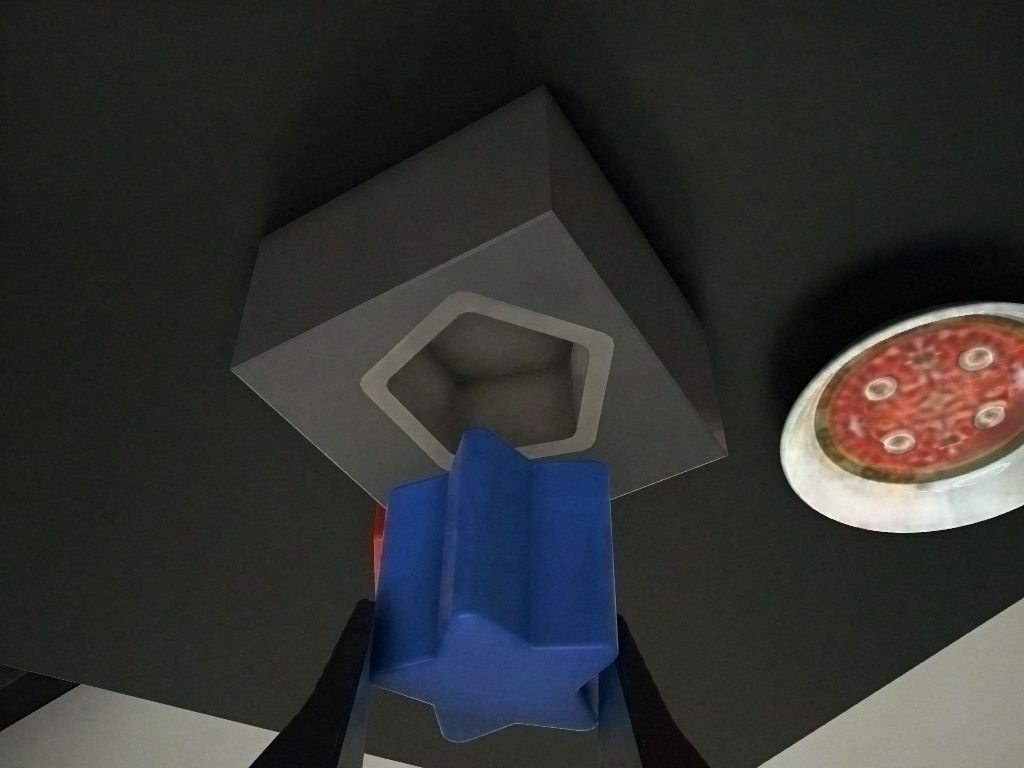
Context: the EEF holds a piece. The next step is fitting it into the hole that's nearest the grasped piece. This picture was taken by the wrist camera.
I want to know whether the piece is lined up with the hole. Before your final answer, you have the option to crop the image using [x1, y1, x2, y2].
[200, 158, 810, 768]
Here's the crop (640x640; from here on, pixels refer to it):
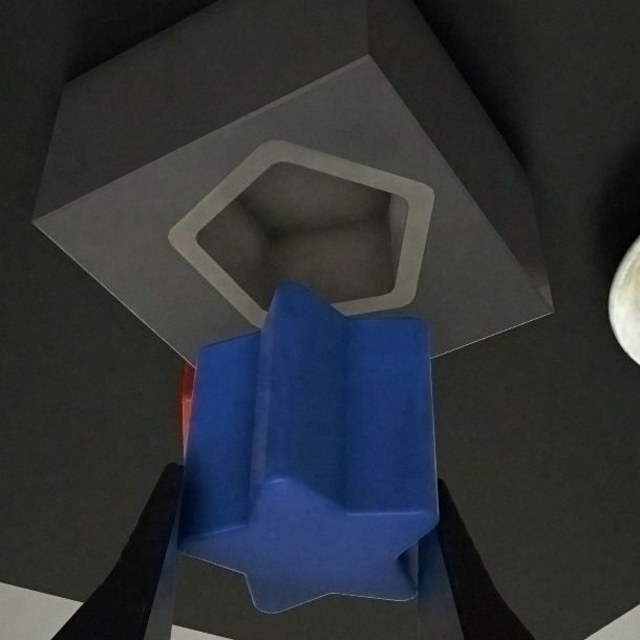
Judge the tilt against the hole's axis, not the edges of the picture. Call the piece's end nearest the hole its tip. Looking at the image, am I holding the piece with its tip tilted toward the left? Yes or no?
No
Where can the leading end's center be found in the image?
(319, 359)
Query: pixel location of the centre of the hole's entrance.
(308, 243)
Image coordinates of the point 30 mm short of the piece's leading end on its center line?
(314, 501)
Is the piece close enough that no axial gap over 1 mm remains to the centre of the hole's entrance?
no
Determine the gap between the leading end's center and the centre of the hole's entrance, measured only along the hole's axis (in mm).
30.0 mm
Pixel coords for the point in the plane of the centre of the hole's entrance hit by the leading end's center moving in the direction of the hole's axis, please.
(318, 243)
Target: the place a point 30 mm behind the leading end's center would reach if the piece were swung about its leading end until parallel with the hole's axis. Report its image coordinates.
(320, 500)
